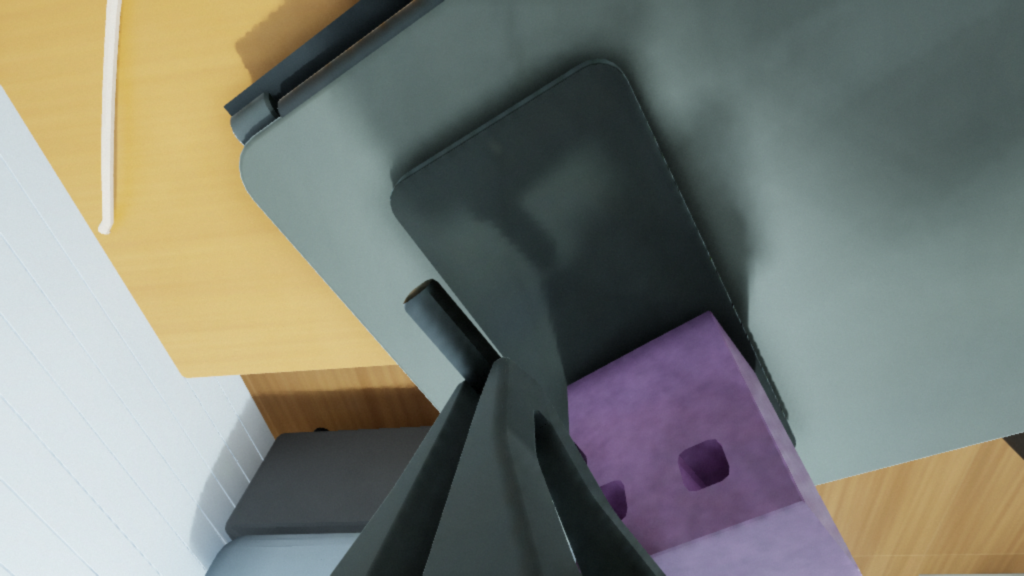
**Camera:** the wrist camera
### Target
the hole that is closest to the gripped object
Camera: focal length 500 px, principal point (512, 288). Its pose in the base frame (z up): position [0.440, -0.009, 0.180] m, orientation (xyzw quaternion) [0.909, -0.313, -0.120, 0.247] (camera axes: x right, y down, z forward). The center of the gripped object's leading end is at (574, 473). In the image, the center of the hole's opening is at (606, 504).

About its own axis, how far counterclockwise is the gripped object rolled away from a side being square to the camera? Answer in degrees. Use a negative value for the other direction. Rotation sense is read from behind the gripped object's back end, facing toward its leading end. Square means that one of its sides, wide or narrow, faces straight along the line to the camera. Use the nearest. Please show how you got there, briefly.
Across its leading end, its midline runs from (561, 480) to (588, 465)
Square to the camera, that would run from (562, 485) to (587, 461)
So it's rolled about 27° clockwise
Answer: -27
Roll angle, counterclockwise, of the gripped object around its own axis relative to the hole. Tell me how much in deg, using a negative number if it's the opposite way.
4
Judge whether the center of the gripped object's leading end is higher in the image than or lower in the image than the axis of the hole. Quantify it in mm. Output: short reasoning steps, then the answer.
Leading end at (574, 473), hole at (606, 504)
Gap along the axis ≈ 14.3 mm
Pushed straight in, it lands at (606, 502)
Its miss has a component of 1.3 px up in the image
Scale that way ≈ 3.89 px/mm
Offset = 1.3 / 3.89 = 0.3 mm
Answer: higher, 0.3 mm
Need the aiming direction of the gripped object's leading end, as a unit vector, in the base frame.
[0.00, -0.99, 0.16]
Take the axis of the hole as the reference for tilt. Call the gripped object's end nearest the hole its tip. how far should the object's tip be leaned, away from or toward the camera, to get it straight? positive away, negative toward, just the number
+8°
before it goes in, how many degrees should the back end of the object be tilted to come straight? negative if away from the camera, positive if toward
+8°
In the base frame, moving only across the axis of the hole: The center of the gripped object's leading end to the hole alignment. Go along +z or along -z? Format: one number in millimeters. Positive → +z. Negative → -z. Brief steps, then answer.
Move down in the image ≈ 0.3 mm, along [-0.82, 0.00, 0.57]
Move farther from the camera ≈ -0.4 mm, along [-0.57, 0.00, -0.82]
z: 0.3 × 0.57 + -0.4 × -0.82 = 0.5 mm
Answer: 0.5
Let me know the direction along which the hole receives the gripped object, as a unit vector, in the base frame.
[0.00, -1.00, 0.00]
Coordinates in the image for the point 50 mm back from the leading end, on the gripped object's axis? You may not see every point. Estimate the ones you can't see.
(448, 326)
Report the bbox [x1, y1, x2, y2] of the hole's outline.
[587, 480, 627, 530]
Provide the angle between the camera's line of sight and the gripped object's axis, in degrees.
57°
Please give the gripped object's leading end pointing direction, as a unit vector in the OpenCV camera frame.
[0.61, 0.76, 0.23]
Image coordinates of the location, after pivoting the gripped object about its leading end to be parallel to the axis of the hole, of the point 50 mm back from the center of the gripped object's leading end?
(439, 346)
